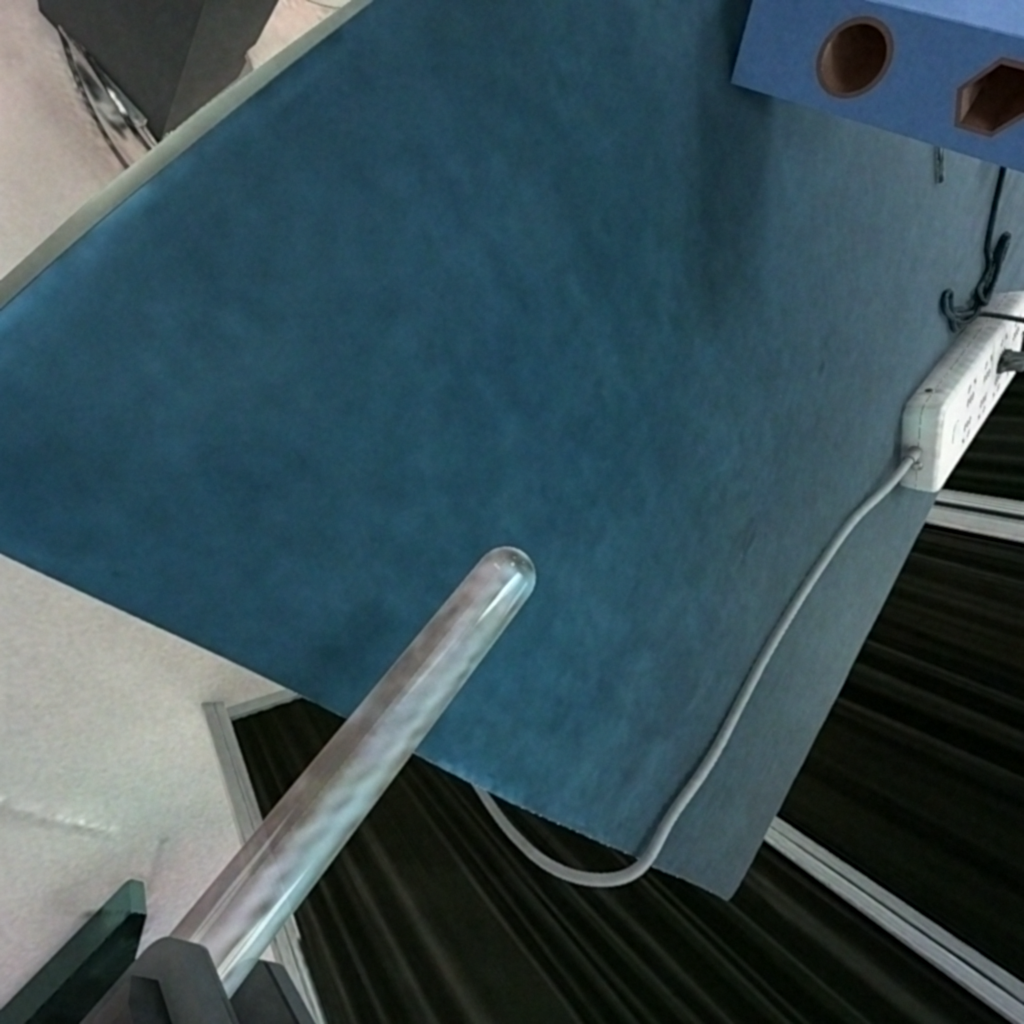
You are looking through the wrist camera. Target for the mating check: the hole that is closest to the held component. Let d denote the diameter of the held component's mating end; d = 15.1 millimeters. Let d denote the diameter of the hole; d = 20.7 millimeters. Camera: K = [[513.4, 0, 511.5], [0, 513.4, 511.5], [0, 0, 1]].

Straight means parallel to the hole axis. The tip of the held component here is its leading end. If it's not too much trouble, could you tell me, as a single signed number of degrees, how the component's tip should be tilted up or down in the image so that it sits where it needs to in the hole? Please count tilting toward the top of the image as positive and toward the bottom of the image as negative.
+15°
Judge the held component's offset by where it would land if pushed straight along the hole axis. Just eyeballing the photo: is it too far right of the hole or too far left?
It's too far right.
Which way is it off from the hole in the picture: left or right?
Right
